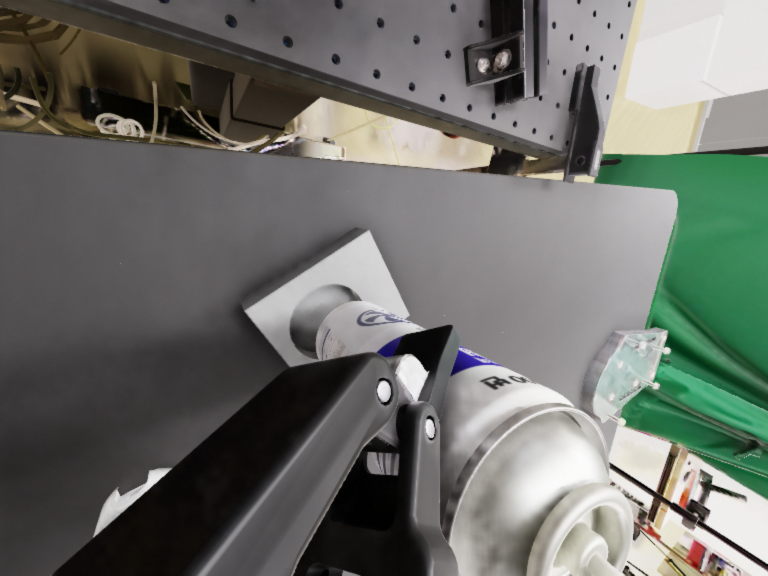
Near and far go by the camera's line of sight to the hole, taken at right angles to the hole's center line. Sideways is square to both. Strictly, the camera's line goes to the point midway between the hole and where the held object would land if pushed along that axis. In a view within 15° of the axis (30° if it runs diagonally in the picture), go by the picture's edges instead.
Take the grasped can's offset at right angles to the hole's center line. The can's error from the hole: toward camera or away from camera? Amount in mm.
Away from camera, 17.3 mm.

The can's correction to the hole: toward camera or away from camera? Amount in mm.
Toward camera, 17.3 mm.

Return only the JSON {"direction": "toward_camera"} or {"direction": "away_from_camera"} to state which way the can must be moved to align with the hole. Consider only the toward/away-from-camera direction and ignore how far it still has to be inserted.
{"direction": "toward_camera"}

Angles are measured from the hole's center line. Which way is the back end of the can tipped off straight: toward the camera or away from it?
The back end is tipped toward the camera.

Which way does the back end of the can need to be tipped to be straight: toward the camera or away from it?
The back end needs to be tipped away from the camera.
